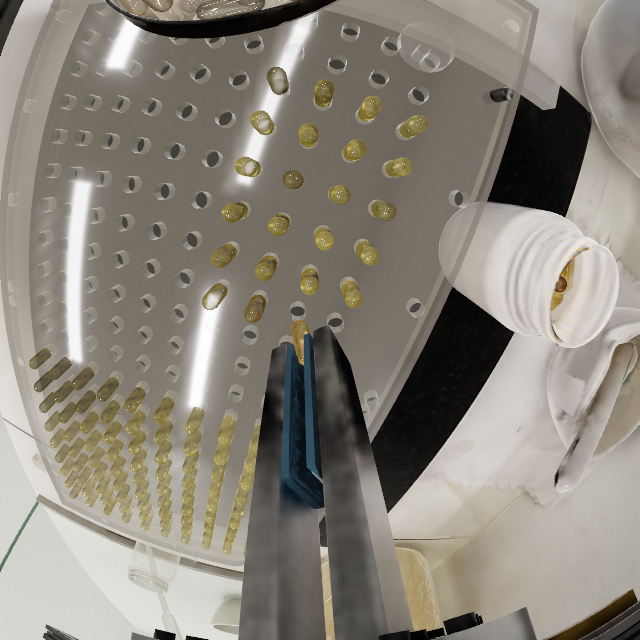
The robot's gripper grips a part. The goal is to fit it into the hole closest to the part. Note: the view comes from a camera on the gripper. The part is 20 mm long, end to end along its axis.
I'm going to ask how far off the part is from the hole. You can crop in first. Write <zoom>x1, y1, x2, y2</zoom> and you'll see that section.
<zoom>250, 280, 350, 380</zoom>
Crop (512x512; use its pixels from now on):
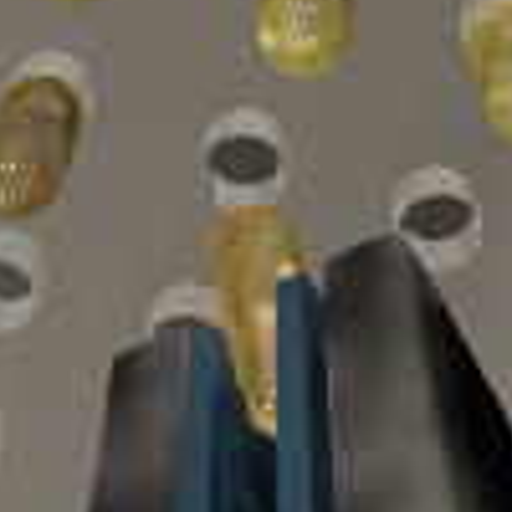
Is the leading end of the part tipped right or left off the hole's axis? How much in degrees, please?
Left, 13 degrees
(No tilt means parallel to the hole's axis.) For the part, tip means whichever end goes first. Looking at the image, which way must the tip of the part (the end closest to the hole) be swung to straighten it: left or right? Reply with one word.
right
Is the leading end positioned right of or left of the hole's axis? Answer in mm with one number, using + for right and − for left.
+0.5
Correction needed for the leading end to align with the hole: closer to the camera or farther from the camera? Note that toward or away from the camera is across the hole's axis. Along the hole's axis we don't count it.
Closer
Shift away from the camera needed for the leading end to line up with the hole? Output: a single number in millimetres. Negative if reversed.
-1.6
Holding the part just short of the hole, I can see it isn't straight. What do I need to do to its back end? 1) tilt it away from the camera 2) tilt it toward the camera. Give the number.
2
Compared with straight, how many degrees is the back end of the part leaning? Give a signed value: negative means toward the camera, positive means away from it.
+20°
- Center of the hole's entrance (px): [242, 175]
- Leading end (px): [245, 217]
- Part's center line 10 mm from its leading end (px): [269, 320]
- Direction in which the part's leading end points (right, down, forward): [-0.21, -0.69, 0.69]
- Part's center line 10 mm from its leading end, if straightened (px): [239, 279]
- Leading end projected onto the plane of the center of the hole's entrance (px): [247, 195]
